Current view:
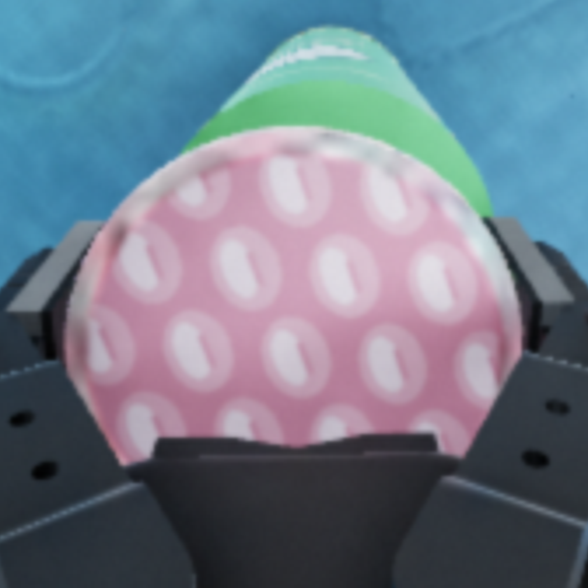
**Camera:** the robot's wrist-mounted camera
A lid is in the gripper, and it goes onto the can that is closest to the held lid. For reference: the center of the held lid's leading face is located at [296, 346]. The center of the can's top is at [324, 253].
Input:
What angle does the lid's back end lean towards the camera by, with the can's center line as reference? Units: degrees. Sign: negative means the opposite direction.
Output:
0
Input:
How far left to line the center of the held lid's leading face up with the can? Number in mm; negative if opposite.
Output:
-4.0
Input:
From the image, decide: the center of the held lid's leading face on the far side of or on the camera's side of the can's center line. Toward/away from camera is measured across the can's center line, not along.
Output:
far side
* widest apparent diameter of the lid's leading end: 446 px
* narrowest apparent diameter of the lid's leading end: 418 px
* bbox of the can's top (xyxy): [149, 80, 496, 415]
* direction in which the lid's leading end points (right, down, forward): [-0.04, -0.16, 0.99]
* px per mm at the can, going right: 5.1
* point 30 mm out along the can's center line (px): [323, 310]
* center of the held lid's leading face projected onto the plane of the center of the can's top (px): [302, 278]
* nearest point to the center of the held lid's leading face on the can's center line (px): [323, 315]
